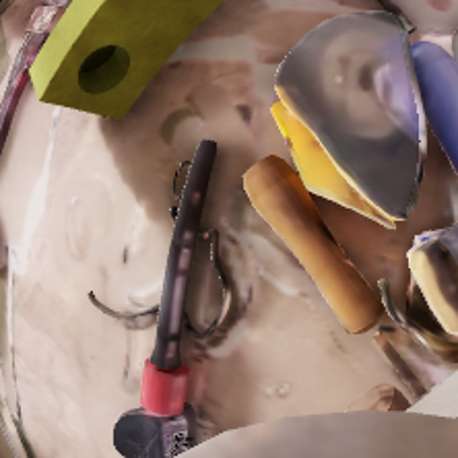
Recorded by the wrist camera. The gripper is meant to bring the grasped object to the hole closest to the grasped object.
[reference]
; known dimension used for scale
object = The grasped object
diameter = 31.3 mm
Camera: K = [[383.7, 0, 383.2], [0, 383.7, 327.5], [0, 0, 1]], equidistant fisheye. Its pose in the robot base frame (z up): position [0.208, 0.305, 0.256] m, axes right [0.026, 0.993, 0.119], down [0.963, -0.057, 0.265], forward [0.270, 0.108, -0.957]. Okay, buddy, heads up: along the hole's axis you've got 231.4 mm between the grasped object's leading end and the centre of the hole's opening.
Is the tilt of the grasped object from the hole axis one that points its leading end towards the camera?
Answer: Yes

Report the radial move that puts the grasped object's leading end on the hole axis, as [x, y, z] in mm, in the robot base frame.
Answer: [3.7, -5.7, 1.7]

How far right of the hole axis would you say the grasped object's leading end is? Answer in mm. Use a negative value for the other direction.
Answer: 7.0

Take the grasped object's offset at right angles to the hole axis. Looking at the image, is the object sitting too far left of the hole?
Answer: No

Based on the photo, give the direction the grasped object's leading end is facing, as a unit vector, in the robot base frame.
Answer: [-0.79, -0.61, 0.04]

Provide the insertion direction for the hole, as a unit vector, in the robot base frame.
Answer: [-0.78, -0.57, -0.25]

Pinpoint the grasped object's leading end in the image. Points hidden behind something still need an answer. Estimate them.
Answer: (360, 406)

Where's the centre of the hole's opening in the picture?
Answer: (104, 70)

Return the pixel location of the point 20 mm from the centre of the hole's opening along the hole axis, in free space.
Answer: (113, 86)

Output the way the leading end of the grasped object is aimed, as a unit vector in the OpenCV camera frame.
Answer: [-0.62, -0.72, -0.32]

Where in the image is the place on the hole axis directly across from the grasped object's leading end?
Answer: (347, 417)

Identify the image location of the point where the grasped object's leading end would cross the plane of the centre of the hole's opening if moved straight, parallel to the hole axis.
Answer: (114, 62)
